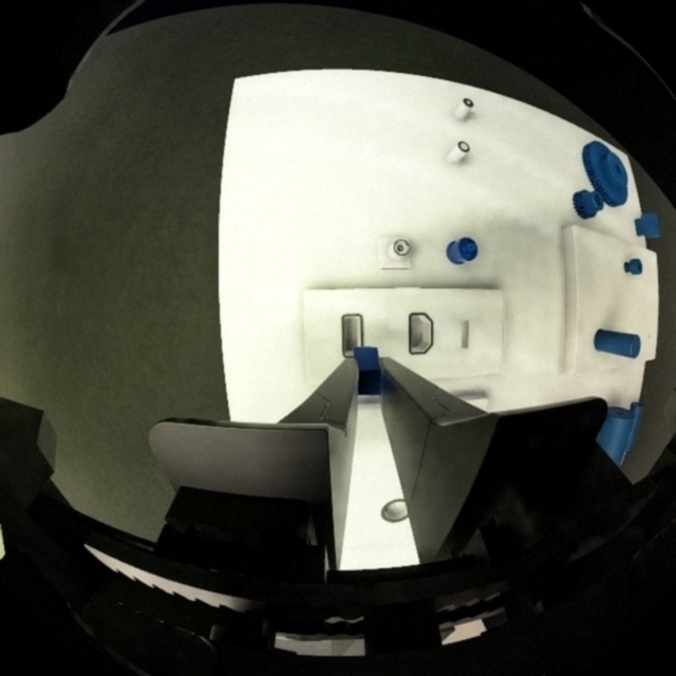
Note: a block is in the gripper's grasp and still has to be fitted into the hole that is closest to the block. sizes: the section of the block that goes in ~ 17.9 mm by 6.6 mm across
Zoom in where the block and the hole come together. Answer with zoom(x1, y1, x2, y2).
zoom(290, 290, 420, 420)
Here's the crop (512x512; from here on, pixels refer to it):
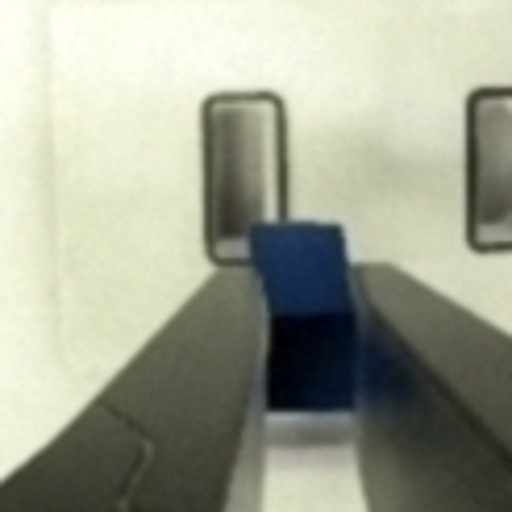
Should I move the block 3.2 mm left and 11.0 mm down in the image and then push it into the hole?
No. That move goes the wrong way. Tilt the block's tail end 2.7° right, pivoting on its leading end. Shift the block 3.2 mm left and 11.0 mm up in the image. Then slide it straight in.
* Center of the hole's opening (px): [245, 180]
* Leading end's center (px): [288, 298]
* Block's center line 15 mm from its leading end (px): [298, 333]
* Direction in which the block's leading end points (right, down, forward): [0.02, -0.14, 0.99]
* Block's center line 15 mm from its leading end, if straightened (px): [305, 330]
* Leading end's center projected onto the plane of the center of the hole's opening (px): [268, 262]
